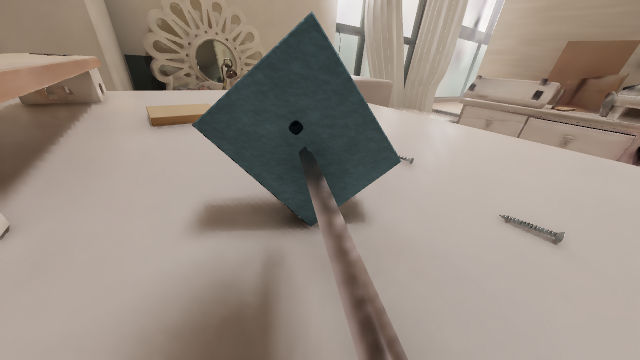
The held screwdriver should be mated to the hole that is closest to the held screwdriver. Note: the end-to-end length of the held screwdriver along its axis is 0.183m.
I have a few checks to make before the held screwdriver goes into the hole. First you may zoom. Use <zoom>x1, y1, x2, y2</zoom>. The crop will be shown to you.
<zoom>250, 100, 350, 200</zoom>
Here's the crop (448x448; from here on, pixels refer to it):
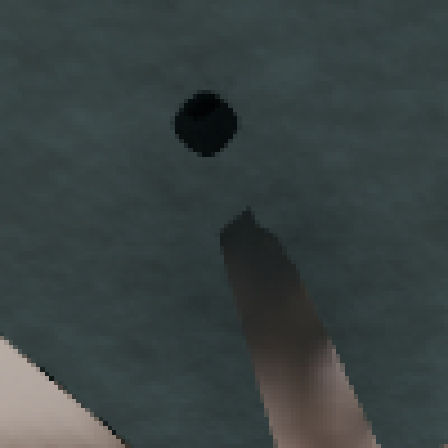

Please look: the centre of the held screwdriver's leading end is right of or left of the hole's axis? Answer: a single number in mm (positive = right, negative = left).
+0.5

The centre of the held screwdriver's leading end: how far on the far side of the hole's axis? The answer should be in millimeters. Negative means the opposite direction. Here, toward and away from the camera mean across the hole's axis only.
+4.9

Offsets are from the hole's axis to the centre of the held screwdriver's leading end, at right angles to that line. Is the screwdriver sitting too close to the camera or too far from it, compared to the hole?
Too far

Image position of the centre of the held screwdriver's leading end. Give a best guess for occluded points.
(241, 218)

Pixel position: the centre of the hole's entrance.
(206, 124)

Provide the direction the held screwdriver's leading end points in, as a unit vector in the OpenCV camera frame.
[-0.19, -0.47, 0.86]

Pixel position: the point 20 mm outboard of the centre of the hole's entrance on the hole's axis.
(228, 198)

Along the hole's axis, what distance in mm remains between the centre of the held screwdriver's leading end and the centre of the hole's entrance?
12.3 mm

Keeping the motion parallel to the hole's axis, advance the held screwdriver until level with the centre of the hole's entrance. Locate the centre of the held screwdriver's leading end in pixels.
(226, 171)

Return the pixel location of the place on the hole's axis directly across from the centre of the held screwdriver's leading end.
(218, 166)
